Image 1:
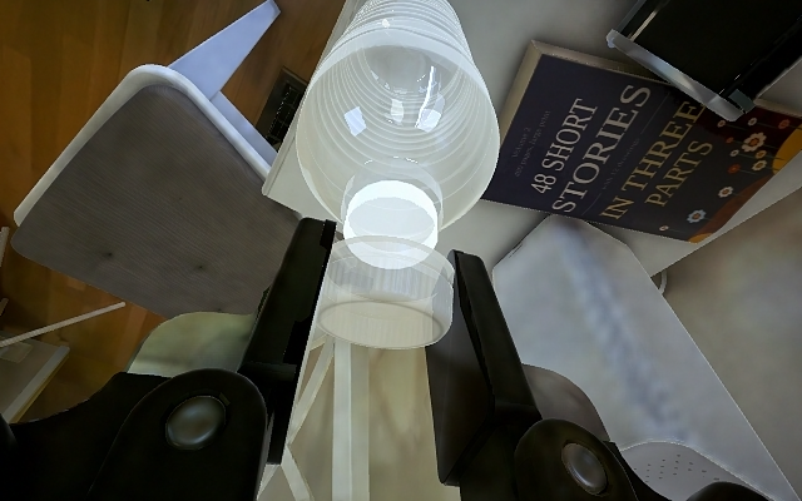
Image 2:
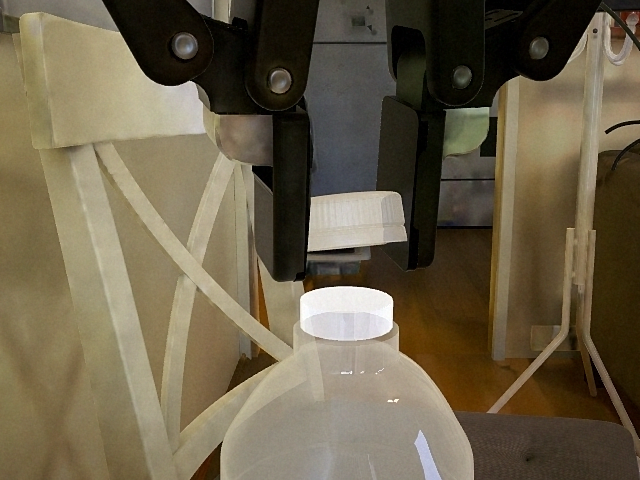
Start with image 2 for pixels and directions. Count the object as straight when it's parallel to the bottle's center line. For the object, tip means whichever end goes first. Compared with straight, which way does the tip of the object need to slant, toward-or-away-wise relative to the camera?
Away from the camera

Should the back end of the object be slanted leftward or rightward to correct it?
It should be slanted rightward.

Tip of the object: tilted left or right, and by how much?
Right by 6°
